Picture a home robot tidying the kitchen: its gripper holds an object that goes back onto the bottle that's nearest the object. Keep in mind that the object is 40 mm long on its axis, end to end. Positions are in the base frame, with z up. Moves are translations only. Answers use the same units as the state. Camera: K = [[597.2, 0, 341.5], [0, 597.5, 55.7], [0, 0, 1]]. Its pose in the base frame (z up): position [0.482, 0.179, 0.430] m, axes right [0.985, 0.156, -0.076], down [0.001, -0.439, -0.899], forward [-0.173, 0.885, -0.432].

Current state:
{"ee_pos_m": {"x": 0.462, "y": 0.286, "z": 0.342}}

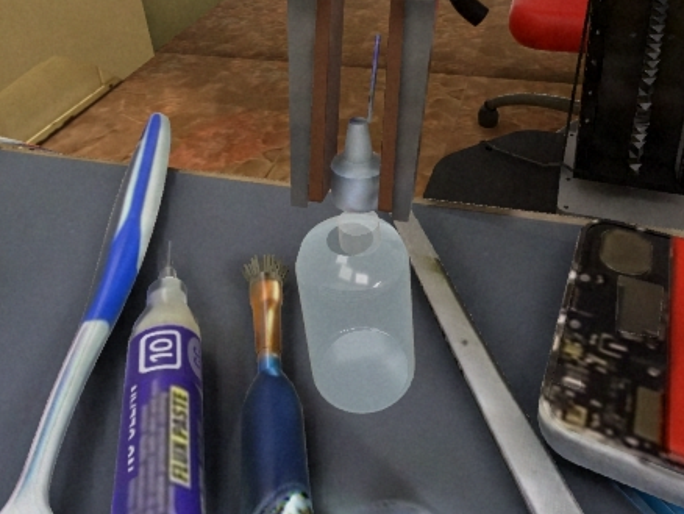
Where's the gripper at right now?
{"x": 0.462, "y": 0.286, "z": 0.342}

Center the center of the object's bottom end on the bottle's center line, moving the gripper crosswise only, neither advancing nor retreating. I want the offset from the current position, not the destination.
{"x": 0.000, "y": -0.004, "z": 0.000}
